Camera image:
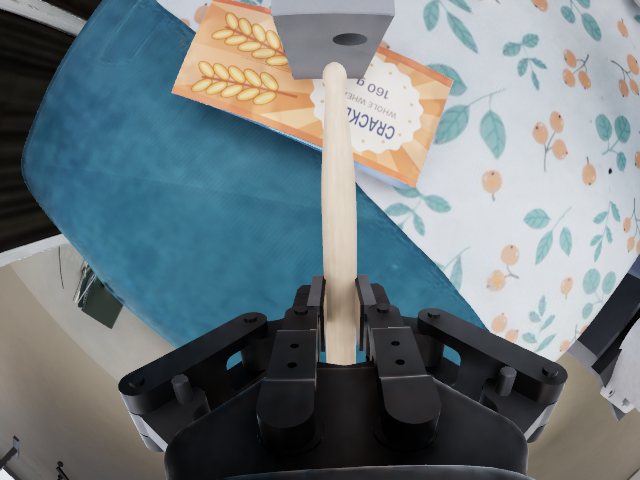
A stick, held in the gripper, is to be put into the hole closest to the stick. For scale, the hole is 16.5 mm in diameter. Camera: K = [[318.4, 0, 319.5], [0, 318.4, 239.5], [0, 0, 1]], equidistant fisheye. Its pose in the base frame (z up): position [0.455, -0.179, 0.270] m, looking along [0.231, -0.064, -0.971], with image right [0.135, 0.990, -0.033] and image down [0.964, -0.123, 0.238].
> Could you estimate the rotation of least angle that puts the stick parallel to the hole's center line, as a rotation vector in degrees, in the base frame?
[0, 2, -1]
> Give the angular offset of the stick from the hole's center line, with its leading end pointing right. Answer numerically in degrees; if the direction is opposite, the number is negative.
-1
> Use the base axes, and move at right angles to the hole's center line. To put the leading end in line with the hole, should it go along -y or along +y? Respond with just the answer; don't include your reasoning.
+y
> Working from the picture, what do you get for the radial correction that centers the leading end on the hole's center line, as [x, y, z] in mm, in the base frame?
[0.9, 7.8, 0.1]
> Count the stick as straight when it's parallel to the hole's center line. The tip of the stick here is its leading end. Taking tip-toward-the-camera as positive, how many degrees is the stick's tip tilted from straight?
-2 degrees
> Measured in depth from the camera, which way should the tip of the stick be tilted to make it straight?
Toward the camera
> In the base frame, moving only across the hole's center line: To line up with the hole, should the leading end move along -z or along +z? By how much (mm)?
0.1 mm +z
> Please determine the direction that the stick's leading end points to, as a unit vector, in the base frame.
[-0.99, 0.10, -0.03]
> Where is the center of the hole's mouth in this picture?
(350, 39)
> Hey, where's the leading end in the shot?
(334, 62)
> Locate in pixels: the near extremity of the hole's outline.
(350, 33)
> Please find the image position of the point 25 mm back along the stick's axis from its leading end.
(336, 113)
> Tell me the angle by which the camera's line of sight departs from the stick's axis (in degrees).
70
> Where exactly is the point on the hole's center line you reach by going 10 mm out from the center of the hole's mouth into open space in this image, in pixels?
(350, 58)
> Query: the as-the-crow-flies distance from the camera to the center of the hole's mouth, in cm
16.0 cm
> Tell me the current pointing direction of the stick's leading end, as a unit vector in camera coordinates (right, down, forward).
[-0.03, -0.98, -0.20]
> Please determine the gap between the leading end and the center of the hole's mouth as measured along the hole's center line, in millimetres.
12.1
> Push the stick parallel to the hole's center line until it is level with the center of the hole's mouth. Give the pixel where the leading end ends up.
(333, 39)
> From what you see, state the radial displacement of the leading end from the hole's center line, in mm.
7.9
